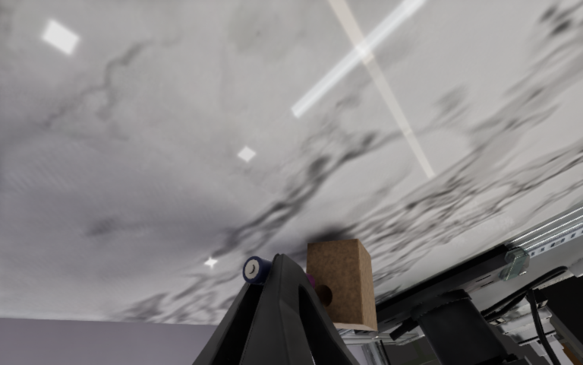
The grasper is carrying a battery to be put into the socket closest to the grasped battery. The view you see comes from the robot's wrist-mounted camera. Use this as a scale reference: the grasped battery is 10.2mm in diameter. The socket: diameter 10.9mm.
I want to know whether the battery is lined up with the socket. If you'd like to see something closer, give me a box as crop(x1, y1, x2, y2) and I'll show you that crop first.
crop(260, 230, 360, 330)
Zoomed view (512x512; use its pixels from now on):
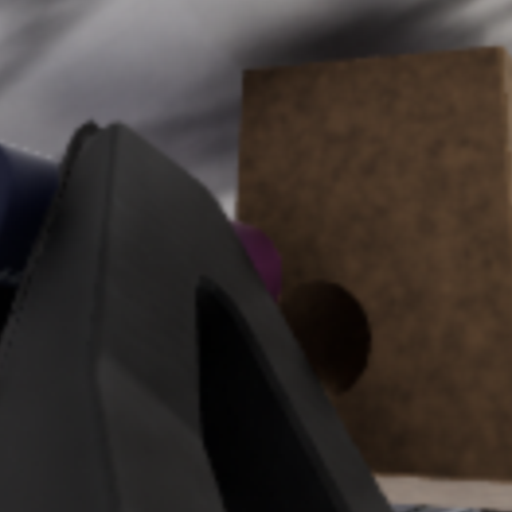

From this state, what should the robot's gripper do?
Swing the battery's back end 7° up in the image and 3° towards the camera, pivoting on its leading end. Shift the battery 1.6 mm down in the image and 8.6 mm towards the camera. Then slide it straight in.

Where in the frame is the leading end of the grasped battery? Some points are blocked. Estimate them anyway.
(241, 278)

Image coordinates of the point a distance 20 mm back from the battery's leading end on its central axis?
(128, 248)

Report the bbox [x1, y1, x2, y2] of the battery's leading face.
[197, 225, 286, 334]

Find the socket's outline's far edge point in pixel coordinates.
(271, 314)

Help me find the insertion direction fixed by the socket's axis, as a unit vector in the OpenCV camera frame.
[0.46, 0.53, 0.71]

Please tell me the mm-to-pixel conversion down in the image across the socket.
11.0

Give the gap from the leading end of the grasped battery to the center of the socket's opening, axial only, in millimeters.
2.7

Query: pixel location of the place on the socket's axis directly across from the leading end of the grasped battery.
(306, 334)

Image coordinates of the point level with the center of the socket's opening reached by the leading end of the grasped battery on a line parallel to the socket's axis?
(252, 284)
